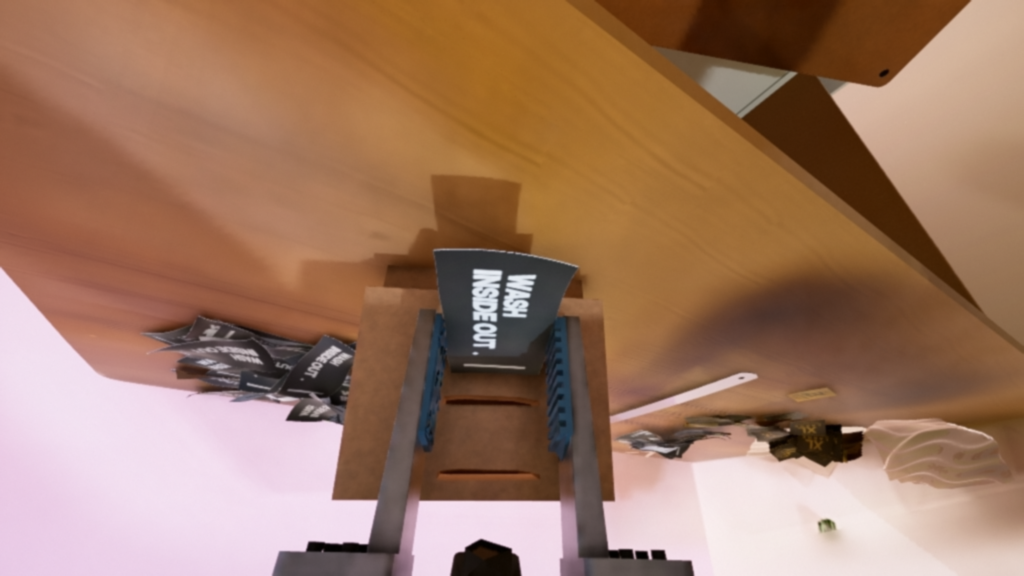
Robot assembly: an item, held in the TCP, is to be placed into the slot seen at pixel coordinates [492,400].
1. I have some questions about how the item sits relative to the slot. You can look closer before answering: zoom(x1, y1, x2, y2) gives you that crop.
zoom(370, 190, 600, 420)
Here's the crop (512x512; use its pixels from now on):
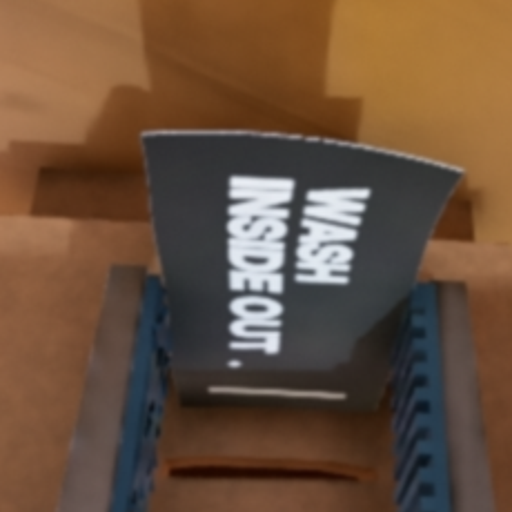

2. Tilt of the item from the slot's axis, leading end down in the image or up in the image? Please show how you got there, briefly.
Leading end at (278,408)
50 mm back along its center line: (288,290)
If it were straight, that would be at (302,363)
The difference has a component of 74.9 px up in the image
At about 6.36 px/mm, that's 74.9 / 6.36 = 11.8 mm
Its tail end leans asin(11.8 / 50) = 14° that way, so its leading end points down in the image
Answer: down

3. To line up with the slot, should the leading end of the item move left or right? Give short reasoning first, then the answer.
Leading end at (278,408), slot at (271,467)
Gap along the axis ≈ 1.9 mm
Pushed straight in, it lands at (277,409)
Its miss has a component of 4.7 px right
Scale that way ≈ 4.88 px/mm
Offset = 4.7 / 4.88 = 1.0 mm
Answer: left

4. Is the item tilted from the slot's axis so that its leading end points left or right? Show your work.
Leading end at (278,408)
50 mm back along its center line: (288,290)
If it were straight, that would be at (302,363)
The difference has a component of 13.4 px left
At about 6.45 px/mm, that's 13.4 / 6.45 = 2.1 mm
Its tail end leans asin(2.1 / 50) = 2° that way, so its leading end points right
Answer: right

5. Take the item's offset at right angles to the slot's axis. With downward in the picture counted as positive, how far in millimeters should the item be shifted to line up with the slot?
+11.6 mm

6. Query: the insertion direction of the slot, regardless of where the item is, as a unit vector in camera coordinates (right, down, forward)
[-0.11, 0.34, 0.93]

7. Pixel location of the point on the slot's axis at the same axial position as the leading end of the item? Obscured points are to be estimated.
(272,467)
